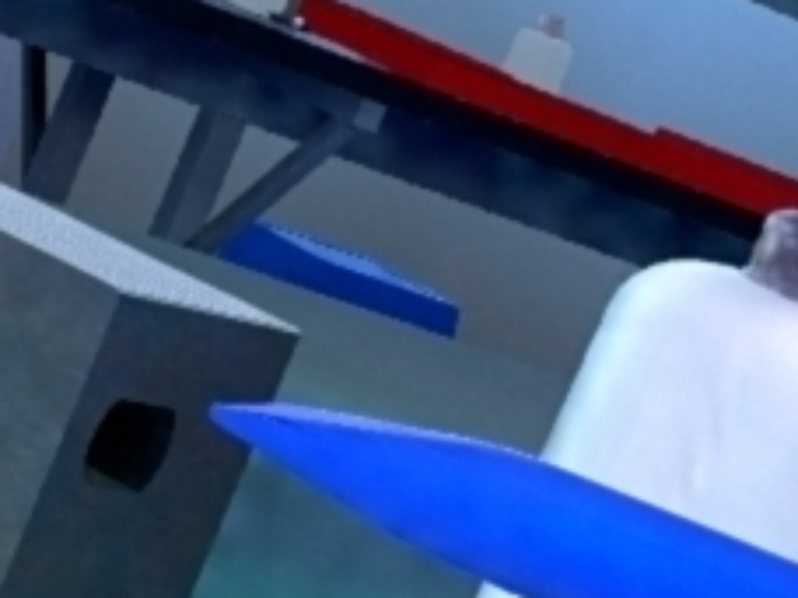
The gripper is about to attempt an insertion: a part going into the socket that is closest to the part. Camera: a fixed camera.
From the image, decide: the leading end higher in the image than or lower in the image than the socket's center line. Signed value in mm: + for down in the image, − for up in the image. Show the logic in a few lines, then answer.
Leading end at (244,408), socket at (129,446)
Gap along the axis ≈ 8.4 mm
Pushed straight in, it lands at (148,359)
Its miss has a component of 86.4 px up in the image
Scale that way ≈ 14.88 px/mm
Offset = 86.4 / 14.88 = 5.8 mm
=> -5.8
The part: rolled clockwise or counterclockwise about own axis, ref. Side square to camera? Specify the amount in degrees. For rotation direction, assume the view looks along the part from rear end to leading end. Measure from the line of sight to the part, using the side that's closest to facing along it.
counterclockwise, 14°
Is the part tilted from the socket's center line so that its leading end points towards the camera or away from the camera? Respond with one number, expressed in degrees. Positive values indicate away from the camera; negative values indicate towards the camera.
+4
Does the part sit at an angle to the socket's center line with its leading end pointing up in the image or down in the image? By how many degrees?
down, 4°
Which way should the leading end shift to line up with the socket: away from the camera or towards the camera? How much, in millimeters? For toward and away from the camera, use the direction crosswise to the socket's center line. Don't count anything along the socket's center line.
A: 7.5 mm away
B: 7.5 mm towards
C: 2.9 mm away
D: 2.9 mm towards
C
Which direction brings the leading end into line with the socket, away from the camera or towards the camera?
away
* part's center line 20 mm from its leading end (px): (487,510)
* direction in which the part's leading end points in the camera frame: [-0.68, -0.30, 0.67]
